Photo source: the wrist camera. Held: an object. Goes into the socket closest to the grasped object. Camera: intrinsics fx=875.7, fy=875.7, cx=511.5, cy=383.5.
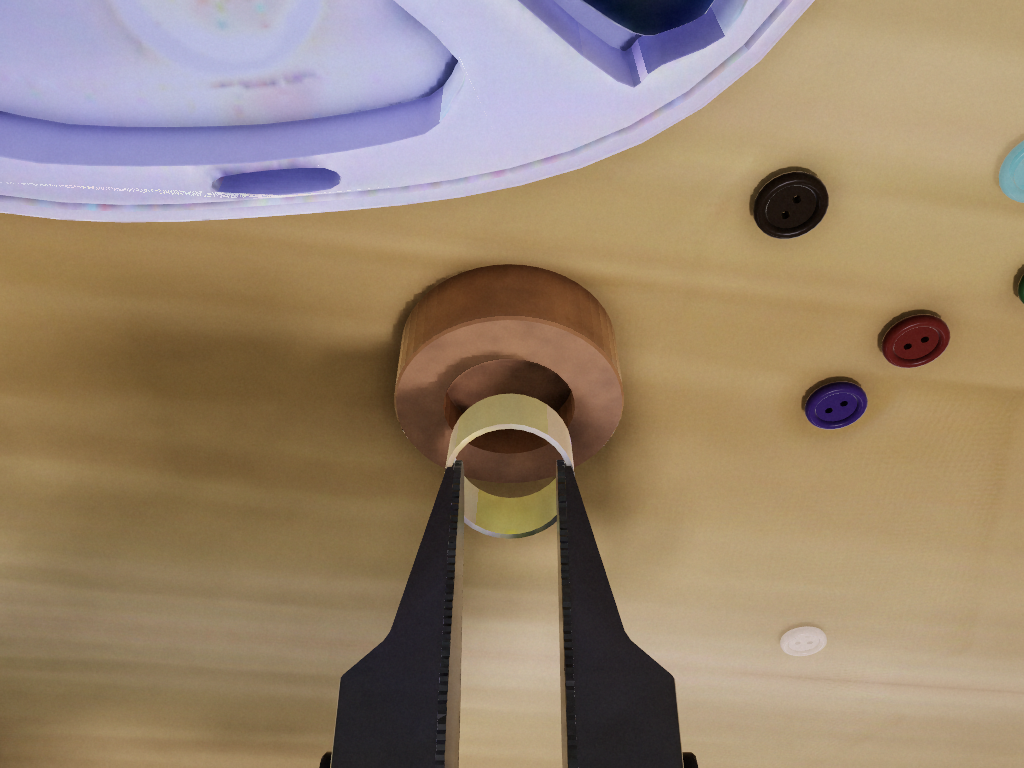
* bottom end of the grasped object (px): (510, 449)
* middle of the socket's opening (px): (509, 408)
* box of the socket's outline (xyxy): [443, 359, 574, 453]
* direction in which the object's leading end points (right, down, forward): [0.01, -0.39, 0.92]
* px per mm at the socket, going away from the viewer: 4.2
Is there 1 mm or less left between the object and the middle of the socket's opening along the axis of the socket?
no
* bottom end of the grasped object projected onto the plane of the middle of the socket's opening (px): (510, 406)
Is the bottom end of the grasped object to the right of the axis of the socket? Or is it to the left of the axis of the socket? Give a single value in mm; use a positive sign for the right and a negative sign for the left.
+0.2
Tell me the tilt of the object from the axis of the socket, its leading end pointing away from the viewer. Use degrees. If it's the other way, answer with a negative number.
+19
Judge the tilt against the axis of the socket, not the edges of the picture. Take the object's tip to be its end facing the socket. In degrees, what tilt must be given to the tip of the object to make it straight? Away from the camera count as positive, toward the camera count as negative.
-19°
